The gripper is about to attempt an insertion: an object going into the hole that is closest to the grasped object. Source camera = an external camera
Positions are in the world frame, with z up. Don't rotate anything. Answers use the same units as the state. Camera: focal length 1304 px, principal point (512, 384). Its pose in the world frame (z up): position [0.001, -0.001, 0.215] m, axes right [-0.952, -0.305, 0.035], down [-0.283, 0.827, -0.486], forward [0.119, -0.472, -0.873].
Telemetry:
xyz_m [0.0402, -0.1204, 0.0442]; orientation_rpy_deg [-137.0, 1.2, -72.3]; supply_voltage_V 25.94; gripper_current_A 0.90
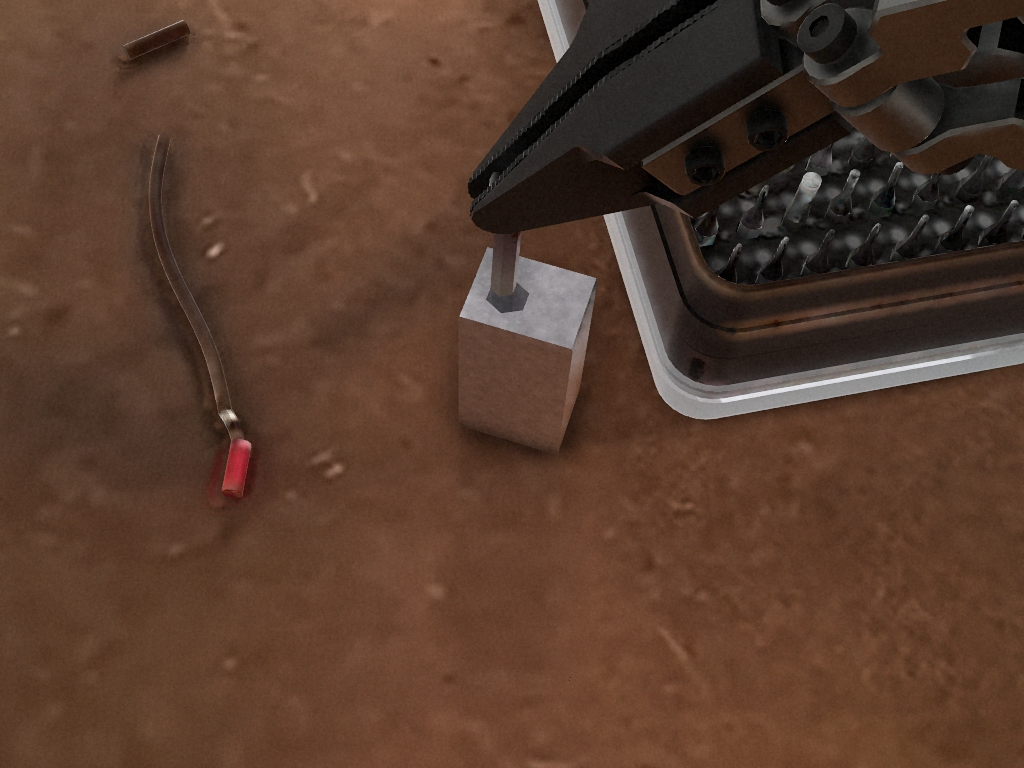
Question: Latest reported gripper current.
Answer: 0.90 A
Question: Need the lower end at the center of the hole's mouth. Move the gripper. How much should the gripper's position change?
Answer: [-0.0002, -0.0025, -0.0067]
